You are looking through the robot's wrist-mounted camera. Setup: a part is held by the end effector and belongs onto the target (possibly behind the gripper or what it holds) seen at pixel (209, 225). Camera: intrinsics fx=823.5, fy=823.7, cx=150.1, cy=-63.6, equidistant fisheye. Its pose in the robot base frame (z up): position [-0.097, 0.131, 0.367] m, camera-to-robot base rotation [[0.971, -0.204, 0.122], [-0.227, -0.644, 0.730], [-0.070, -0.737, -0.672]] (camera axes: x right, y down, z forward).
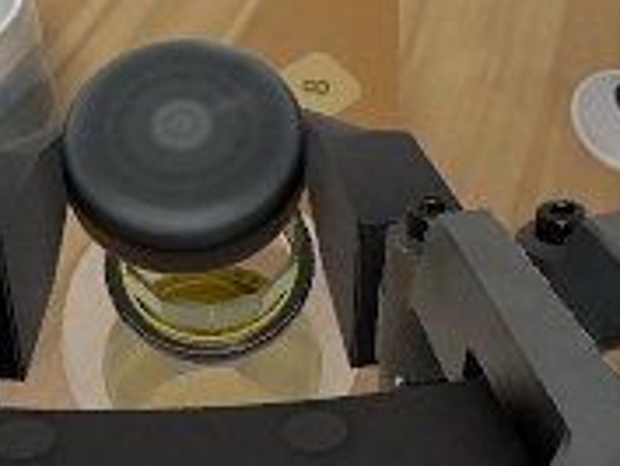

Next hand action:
Shift the part 3.7 mm right and 2.0 mm towards the camera. Then slide it straight on.

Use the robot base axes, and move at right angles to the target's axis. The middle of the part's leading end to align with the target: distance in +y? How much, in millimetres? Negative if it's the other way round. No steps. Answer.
-2.8

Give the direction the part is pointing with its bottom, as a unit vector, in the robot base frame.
[0.01, -0.01, -1.00]

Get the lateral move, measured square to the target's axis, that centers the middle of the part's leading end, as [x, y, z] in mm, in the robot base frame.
[3.2, -2.8, 0.0]
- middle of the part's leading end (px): [185, 168]
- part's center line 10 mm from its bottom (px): [182, 135]
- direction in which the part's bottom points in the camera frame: [0.08, 0.74, 0.67]
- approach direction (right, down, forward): [0.07, 0.74, 0.67]
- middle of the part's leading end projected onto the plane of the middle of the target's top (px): [189, 216]
